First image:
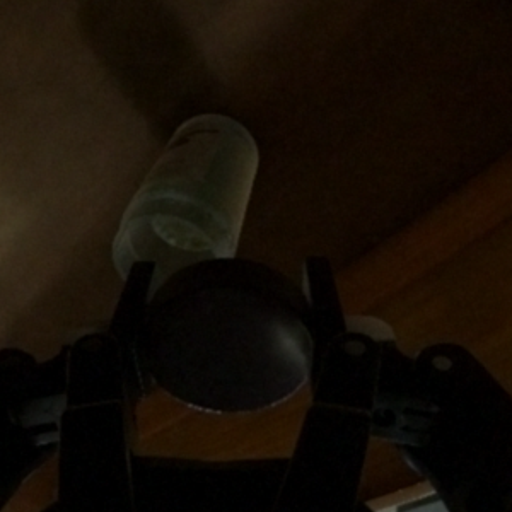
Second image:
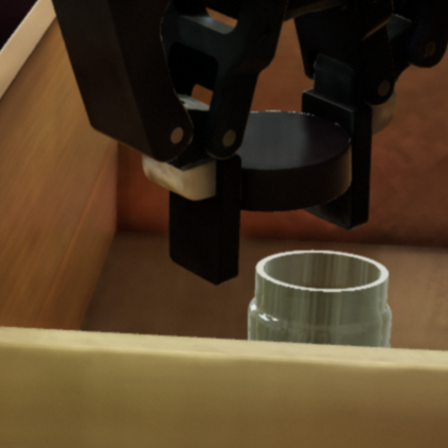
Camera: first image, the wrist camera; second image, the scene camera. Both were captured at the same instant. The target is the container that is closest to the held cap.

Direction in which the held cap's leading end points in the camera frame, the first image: [0.09, -0.58, 0.81]

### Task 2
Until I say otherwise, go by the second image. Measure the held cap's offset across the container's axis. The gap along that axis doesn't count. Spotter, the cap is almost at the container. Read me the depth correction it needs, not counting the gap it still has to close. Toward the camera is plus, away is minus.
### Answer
-22.4 mm

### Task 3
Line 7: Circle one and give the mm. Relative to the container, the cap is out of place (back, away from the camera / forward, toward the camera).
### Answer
Forward, toward the camera, 22.4 mm
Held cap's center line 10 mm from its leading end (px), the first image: (228, 352)

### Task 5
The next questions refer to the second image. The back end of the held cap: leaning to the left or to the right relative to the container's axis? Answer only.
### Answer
Left
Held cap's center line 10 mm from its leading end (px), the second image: (270, 146)
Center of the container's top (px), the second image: (322, 269)
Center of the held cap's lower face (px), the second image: (271, 180)
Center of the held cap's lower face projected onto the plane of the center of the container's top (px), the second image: (267, 292)
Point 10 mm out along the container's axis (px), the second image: (323, 236)

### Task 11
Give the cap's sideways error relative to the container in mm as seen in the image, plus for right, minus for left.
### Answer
-15.3 mm

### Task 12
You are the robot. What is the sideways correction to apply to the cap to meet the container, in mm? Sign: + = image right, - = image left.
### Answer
+15.3 mm
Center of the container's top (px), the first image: (166, 263)
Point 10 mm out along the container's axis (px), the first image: (159, 282)
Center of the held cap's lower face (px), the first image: (229, 326)

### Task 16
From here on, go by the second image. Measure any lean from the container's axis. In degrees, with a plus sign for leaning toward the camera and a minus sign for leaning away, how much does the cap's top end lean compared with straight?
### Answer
+7.5°

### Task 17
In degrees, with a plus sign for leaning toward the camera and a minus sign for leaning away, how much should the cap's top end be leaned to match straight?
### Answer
-7.5°
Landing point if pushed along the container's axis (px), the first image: (245, 253)
